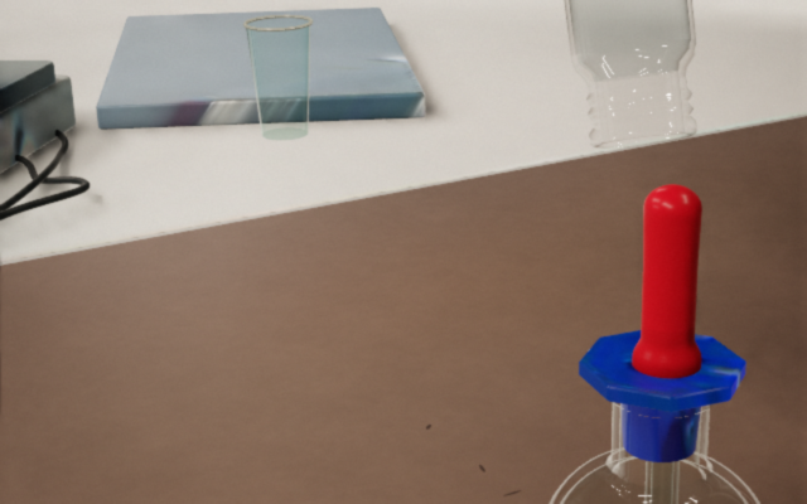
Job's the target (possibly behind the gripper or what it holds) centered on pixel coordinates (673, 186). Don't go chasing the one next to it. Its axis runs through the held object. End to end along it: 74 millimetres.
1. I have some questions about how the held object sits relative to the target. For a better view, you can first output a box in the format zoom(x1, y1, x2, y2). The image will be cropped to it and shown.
zoom(547, 0, 807, 260)
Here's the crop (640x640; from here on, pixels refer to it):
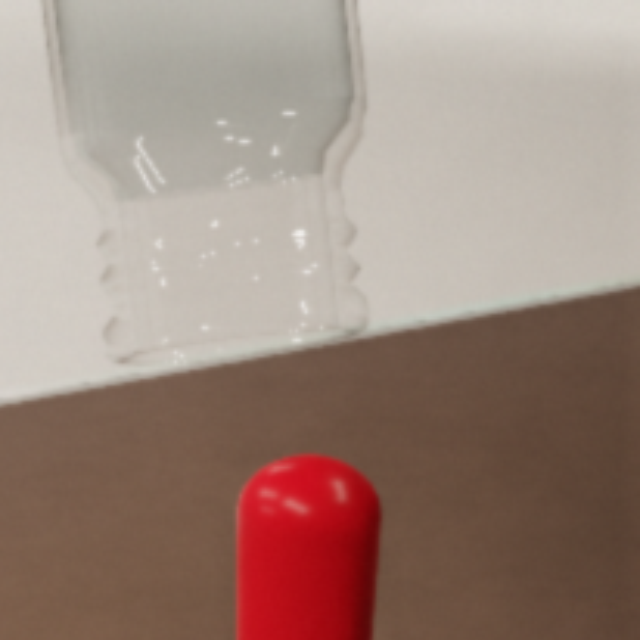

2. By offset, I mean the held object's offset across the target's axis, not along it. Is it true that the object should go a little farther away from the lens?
Yes

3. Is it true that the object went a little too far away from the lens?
No

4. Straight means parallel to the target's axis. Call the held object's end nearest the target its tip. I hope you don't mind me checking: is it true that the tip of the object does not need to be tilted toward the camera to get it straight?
Yes

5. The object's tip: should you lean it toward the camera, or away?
away

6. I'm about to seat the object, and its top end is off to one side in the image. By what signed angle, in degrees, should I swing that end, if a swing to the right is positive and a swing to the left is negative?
8°

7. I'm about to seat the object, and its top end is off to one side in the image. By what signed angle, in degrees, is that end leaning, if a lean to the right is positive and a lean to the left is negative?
-8°
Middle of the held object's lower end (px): [237, 347]
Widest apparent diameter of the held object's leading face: 270 px
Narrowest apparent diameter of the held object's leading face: 21 px
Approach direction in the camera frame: [0.03, 0.94, 0.35]
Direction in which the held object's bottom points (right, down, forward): [0.14, 0.98, 0.13]
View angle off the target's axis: 72 degrees
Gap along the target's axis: 11.1 mm
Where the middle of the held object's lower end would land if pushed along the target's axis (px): [234, 468]
